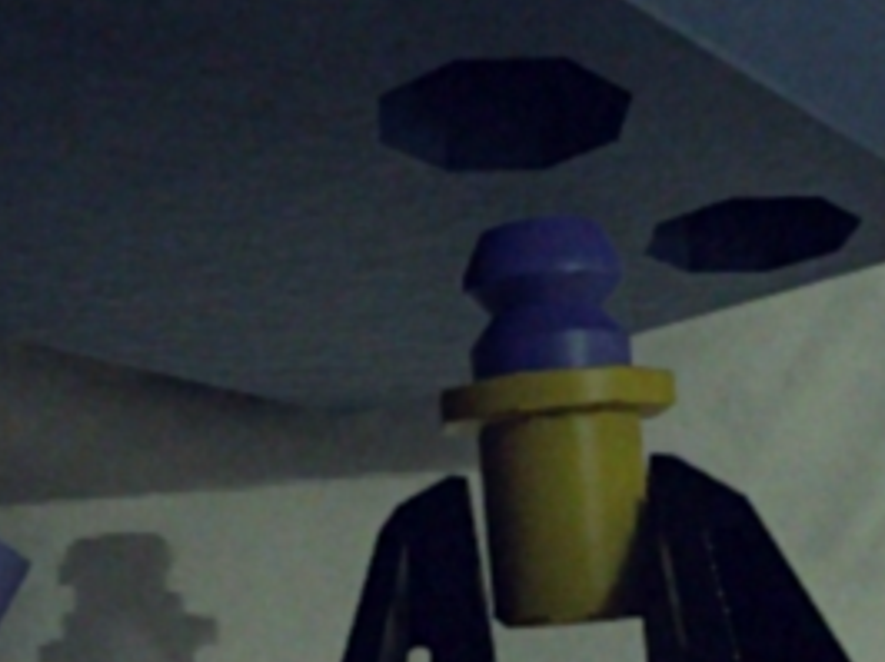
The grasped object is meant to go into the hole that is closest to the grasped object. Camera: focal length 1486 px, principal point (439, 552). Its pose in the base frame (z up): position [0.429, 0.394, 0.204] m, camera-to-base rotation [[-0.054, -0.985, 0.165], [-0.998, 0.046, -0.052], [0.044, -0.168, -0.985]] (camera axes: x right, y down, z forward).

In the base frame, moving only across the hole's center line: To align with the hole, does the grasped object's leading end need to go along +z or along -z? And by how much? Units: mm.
+z, 6.1 mm

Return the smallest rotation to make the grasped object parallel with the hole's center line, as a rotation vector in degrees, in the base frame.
[0, 8, -4]

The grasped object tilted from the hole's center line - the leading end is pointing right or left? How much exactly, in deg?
Left, 3.0°

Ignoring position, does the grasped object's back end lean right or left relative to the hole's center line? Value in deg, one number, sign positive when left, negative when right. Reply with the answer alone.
-3.0

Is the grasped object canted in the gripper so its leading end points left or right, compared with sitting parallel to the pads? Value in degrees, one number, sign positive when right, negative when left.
-3.4

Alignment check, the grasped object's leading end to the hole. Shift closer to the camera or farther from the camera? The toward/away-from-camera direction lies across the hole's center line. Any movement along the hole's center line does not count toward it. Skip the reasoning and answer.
Closer

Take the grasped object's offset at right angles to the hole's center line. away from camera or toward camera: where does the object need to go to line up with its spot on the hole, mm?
toward camera, 6.4 mm

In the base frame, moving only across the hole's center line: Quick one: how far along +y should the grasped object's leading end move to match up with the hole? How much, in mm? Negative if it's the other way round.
3.4

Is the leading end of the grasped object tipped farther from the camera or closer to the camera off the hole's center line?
Closer

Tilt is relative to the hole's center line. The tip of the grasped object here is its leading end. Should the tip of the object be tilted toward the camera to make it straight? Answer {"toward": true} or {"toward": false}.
{"toward": false}

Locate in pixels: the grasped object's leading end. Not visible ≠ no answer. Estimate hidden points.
(539, 232)

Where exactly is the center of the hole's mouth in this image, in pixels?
(502, 119)

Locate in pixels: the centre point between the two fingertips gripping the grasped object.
(562, 519)

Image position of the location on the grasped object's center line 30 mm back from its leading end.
(570, 587)

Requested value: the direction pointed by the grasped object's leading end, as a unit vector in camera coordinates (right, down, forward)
[-0.09, -1.00, 0.03]

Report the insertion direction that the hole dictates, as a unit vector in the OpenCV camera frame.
[-0.03, -0.99, 0.17]

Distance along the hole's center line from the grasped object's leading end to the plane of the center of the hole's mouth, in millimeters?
7.2 mm

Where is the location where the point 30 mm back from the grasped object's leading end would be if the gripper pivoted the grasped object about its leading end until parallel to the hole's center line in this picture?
(552, 585)

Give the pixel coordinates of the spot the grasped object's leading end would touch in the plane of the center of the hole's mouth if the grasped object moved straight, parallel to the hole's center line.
(536, 151)
